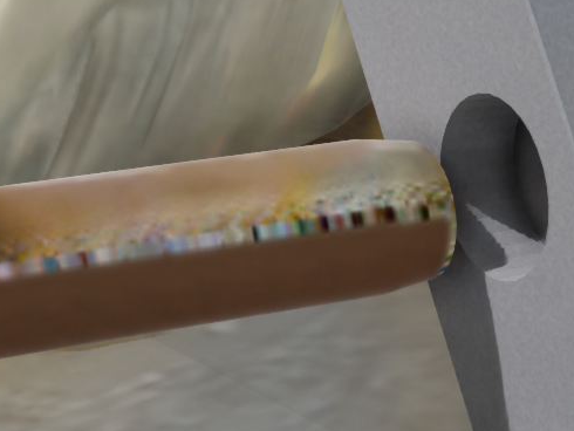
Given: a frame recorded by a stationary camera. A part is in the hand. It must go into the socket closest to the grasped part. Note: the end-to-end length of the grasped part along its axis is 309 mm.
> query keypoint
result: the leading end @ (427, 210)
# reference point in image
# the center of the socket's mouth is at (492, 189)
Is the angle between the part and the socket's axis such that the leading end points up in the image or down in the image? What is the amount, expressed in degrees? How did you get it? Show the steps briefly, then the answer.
Leading end at (427, 210)
50 mm back along its center line: (168, 251)
If it were straight, that would be at (169, 257)
The difference has a component of 6.6 px up in the image
At about 6.08 px/mm, that's 6.6 / 6.08 = 1.1 mm
Its rear end leans asin(1.1 / 50) = 1° that way, so its leading end points down in the image
Answer: Down, 1°

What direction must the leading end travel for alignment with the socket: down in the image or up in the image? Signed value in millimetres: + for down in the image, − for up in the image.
-1.6

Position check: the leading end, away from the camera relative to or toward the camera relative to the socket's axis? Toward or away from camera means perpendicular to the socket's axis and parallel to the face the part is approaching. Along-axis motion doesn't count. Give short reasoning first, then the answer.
Leading end at (427, 210), socket at (492, 189)
Gap along the axis ≈ 1.5 mm
Pushed straight in, it lands at (434, 208)
Its miss has a component of 60.3 px away from the camera
Scale that way ≈ 3.09 px/mm
Offset = 60.3 / 3.09 = 19.5 mm
Answer: Away
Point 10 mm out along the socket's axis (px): (441, 198)
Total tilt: 1°
